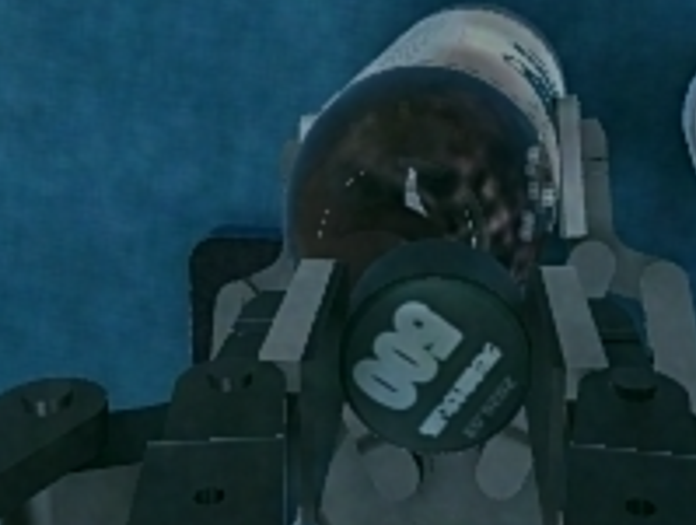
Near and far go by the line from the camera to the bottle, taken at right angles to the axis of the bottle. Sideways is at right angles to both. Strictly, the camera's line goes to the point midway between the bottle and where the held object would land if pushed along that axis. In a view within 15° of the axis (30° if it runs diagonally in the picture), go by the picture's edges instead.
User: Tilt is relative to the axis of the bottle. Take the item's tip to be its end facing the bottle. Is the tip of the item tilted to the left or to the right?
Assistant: The tip is tilted to the left.

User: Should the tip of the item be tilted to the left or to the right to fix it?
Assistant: The tip should be tilted to the right.

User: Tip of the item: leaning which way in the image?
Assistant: Left

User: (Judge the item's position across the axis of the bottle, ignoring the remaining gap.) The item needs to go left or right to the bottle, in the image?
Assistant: Left

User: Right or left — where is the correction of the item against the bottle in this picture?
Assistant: Left

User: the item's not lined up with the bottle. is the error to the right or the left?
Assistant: to the right

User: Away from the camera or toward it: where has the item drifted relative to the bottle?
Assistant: Toward it

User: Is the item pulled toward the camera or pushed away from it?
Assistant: pulled

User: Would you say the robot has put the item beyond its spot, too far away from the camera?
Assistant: No
